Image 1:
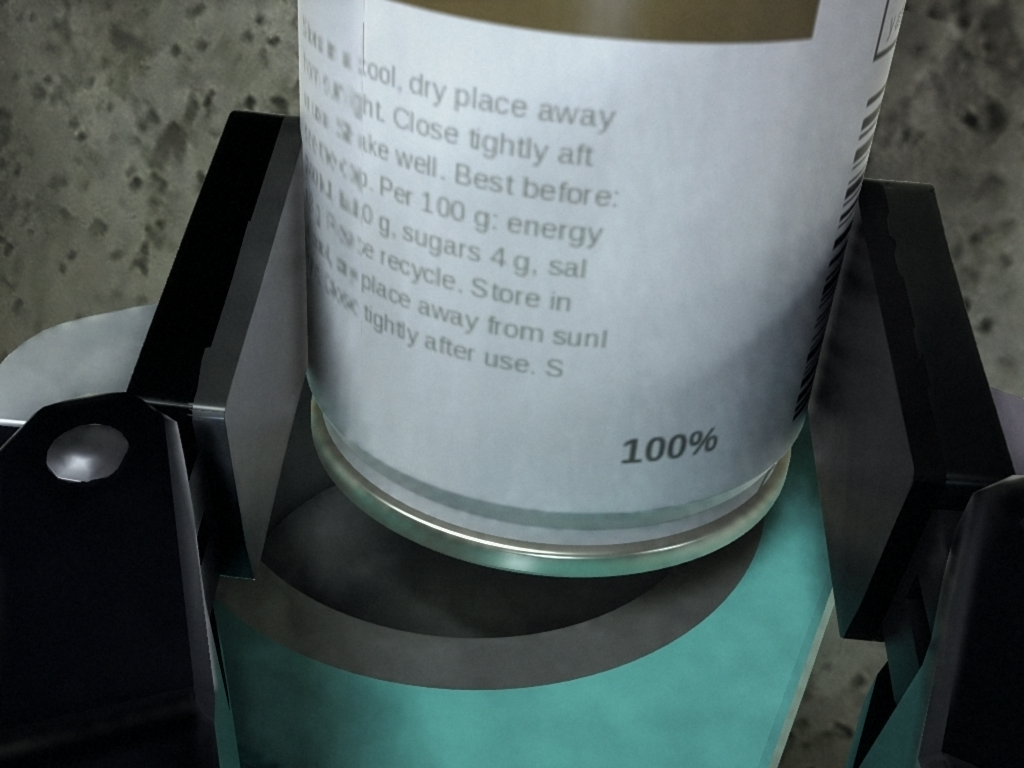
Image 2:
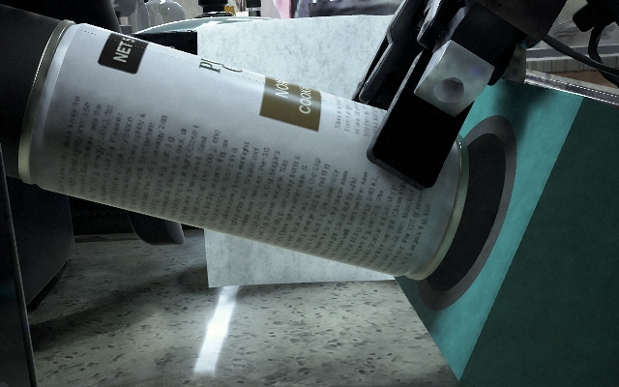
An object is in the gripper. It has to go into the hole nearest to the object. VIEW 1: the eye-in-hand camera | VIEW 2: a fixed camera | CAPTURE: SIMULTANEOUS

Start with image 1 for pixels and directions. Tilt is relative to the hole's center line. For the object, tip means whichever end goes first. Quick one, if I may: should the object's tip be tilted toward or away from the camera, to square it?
Away

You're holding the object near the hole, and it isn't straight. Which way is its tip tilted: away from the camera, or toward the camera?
toward

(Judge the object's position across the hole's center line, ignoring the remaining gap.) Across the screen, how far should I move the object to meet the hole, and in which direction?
8.6 mm to the left

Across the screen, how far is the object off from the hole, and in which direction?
8.6 mm to the right

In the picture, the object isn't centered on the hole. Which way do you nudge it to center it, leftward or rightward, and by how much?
Leftward, 8.6 mm

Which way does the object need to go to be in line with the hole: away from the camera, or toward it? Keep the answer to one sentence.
It needs to go away from the camera.

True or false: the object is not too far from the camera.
True

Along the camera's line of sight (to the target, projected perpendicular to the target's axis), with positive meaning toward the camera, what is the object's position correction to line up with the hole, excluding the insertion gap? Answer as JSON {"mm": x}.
{"mm": -1.1}
